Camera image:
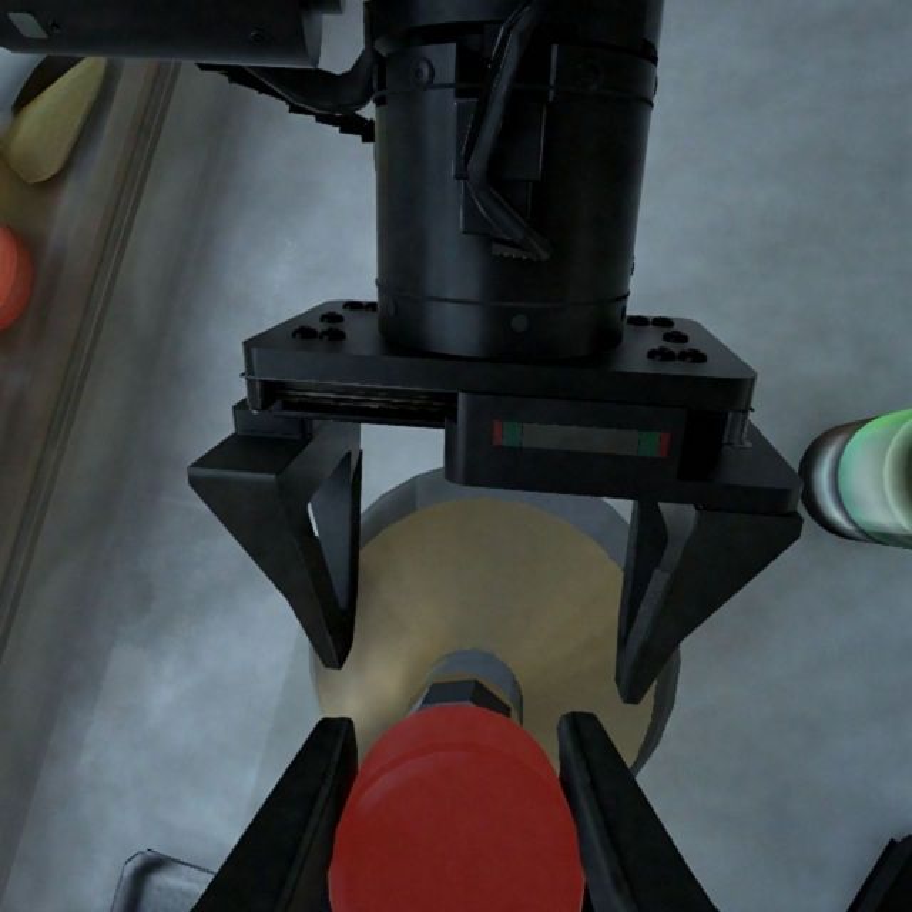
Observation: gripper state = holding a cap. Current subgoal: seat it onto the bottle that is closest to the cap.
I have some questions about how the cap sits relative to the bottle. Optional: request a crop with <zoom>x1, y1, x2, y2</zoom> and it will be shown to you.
<zoom>290, 512, 690, 912</zoom>
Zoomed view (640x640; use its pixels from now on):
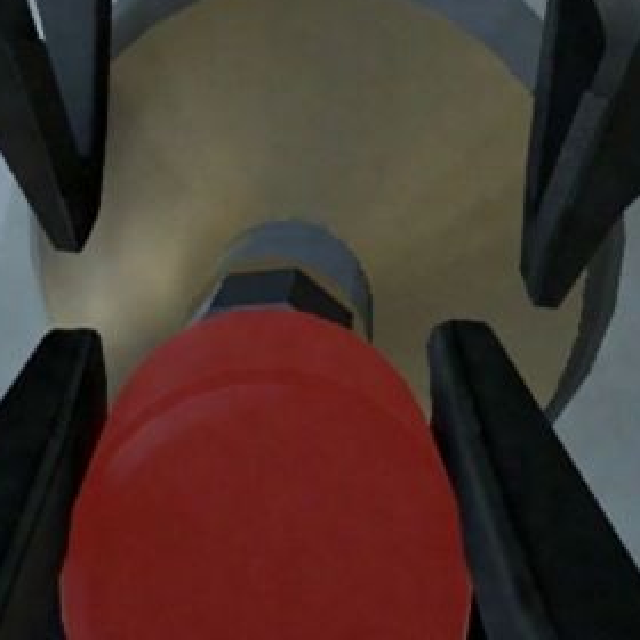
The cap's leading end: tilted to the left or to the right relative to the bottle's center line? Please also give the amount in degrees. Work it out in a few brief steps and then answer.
Leading end at x=266, y=474
20 mm back along its center line: x=265, y=595
If it were straight, that would be at x=235, y=599
The difference has a component of 27.5 px to the right
At about 13.43 px/mm, that's 27.5 / 13.43 = 2.0 mm
Its rear end leans asin(2.0 / 20) = 6° that way, so its leading end points to the left
So: left, 6°
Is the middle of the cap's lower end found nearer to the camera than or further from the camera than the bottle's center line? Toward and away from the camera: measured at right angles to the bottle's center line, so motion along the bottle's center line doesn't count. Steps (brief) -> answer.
Leading end at x=266, y=474, bottle at x=258, y=402
Gap along the axis ≈ 36.8 mm
Pushed straight on, it lands at x=299, y=339
Its miss has a component of 72.8 px nearer to the camera
Scale that way ≈ 7.81 px/mm
Offset = 72.8 / 7.81 = 9.3 mm
So: nearer
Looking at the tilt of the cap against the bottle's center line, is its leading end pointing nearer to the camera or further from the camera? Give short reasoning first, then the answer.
If it were straight, the cap would be seen about 26° from end-on
It's seen about 24° from end-on
Its rear end leans 26 - 24 = 2° nearer to the camera, so its leading end points further from the camera
So: further
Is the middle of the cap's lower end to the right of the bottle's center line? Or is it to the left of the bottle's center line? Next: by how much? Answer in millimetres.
right, 2.9 mm
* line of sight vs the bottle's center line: 23°
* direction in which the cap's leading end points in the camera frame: [0.00, 0.08, 1.00]
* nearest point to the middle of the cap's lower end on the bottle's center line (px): x=211, y=560
